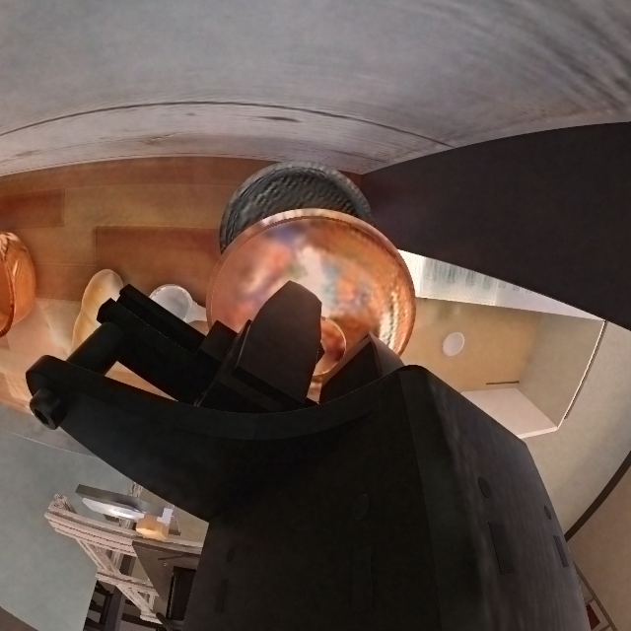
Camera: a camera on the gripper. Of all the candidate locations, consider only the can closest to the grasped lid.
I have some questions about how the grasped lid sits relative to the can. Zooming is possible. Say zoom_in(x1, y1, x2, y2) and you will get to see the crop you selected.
zoom_in(130, 100, 520, 490)
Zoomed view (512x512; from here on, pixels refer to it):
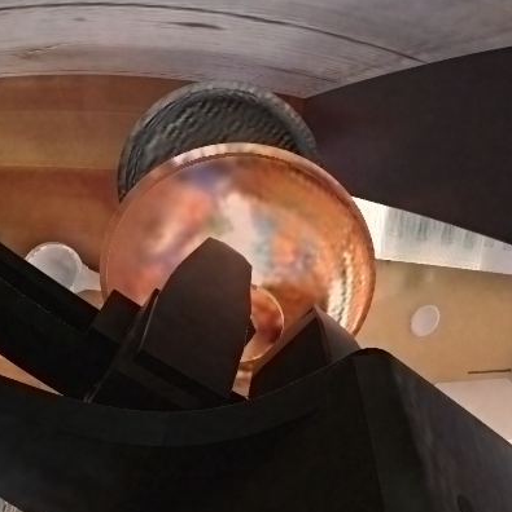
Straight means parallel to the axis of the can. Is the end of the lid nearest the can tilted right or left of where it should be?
right
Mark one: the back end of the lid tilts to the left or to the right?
left
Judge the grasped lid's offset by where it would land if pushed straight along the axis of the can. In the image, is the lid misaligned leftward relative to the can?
No
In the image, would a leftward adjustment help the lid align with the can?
Yes
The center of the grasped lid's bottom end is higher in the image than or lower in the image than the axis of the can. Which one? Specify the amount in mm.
lower, 28 mm
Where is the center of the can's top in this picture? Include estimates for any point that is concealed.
(221, 184)
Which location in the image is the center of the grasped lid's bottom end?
(238, 286)
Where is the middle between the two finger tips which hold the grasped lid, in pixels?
(252, 305)
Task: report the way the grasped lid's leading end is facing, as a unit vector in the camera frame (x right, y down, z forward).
[-0.03, -0.40, 0.91]
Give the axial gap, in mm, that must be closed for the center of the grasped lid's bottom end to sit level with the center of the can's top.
Can't tell exactly from nearly end-on: about 6 to 20 mm. A side view would help.
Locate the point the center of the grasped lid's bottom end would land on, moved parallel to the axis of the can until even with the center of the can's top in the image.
(233, 268)
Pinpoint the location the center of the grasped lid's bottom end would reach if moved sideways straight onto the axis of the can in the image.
(225, 190)
